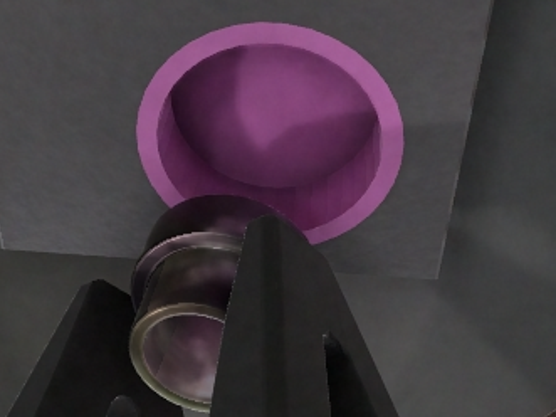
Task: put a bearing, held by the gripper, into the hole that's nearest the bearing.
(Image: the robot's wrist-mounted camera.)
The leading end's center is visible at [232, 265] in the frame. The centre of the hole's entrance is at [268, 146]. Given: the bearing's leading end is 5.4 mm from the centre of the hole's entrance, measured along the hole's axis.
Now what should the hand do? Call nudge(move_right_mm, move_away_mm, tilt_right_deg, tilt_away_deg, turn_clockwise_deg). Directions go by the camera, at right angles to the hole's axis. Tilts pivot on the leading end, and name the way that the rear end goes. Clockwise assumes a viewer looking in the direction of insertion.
nudge(2.5, -16.9, 6, 2, 0)
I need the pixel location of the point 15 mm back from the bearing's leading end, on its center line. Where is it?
[207, 338]
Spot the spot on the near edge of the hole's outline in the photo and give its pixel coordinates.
[283, 44]
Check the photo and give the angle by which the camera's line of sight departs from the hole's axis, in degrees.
33°
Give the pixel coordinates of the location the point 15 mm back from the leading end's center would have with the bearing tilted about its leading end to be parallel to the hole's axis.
[219, 343]
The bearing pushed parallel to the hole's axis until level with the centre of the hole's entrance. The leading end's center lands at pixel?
[235, 241]
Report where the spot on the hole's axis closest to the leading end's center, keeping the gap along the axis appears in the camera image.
[265, 169]
